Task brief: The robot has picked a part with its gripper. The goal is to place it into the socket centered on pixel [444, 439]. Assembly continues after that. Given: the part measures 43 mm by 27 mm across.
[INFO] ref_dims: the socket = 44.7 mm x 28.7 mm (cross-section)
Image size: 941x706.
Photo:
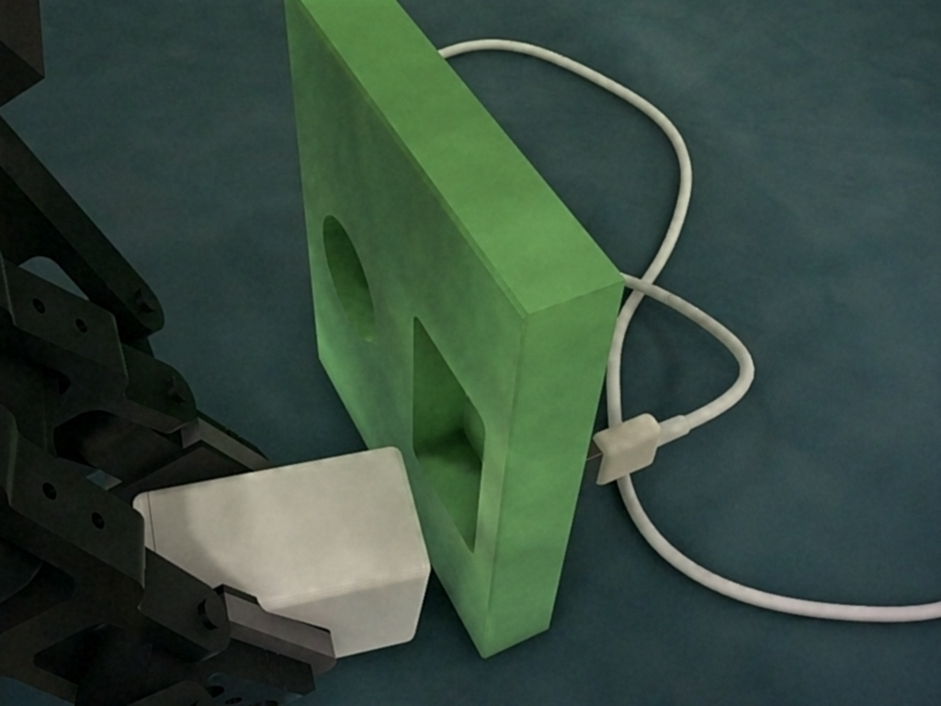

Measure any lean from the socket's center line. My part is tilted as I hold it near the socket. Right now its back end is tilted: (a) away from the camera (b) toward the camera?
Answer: a
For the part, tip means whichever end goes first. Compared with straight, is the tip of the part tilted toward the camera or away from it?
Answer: The tip is tilted 4° toward the camera.
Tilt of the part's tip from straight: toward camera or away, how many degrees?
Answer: Toward, 4°
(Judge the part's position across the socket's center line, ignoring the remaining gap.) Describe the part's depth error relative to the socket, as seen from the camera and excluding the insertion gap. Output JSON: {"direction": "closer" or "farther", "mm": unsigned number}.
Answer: {"direction": "farther", "mm": 18.6}
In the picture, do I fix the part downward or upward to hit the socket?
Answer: Fix it upward in the picture.
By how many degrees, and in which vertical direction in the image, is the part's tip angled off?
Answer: 11° down
